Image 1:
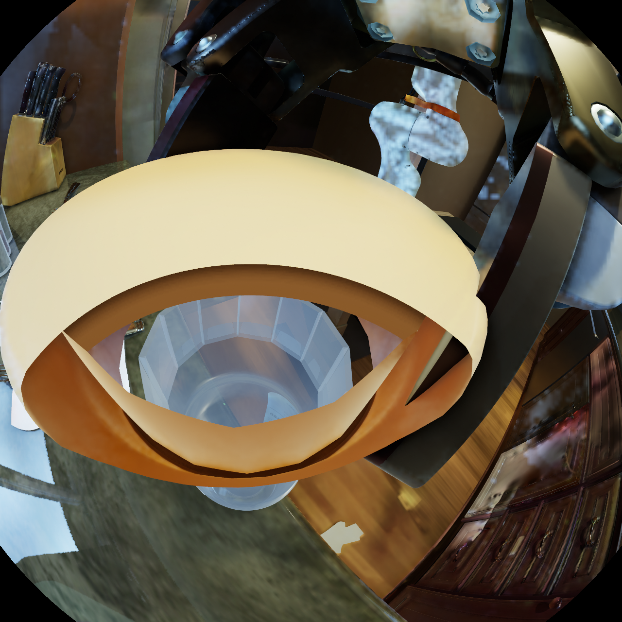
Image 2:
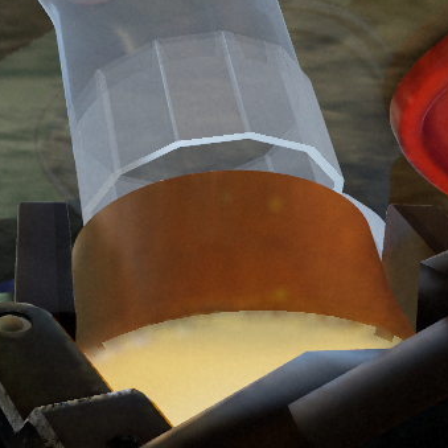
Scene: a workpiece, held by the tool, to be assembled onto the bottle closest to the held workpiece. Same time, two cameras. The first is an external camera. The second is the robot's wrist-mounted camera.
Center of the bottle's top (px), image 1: [249, 353]
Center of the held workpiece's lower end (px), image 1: [244, 338]
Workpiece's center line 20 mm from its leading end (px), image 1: [243, 225]
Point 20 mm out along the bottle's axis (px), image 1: [260, 267]
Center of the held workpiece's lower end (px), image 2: [219, 254]
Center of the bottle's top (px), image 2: [212, 214]
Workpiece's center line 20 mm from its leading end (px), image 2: [235, 377]
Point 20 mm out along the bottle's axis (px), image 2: [239, 329]
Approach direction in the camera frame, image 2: [-0.05, -0.74, 0.67]
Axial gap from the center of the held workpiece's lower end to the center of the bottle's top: 6.3 mm
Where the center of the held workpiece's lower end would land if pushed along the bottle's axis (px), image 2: [211, 220]
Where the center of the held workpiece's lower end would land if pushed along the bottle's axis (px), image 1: [243, 359]

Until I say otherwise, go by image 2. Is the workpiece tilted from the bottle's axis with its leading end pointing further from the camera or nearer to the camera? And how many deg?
0°

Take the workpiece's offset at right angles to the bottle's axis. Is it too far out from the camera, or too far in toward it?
Too far out from the camera, 1.7 mm.

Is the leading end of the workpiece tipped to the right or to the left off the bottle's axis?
Right

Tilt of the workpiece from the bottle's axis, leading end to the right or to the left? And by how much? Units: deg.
Right, 5°

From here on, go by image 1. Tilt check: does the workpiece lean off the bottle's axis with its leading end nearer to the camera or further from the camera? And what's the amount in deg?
Nearer, 2°

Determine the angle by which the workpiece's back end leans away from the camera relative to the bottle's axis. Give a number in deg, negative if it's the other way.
2
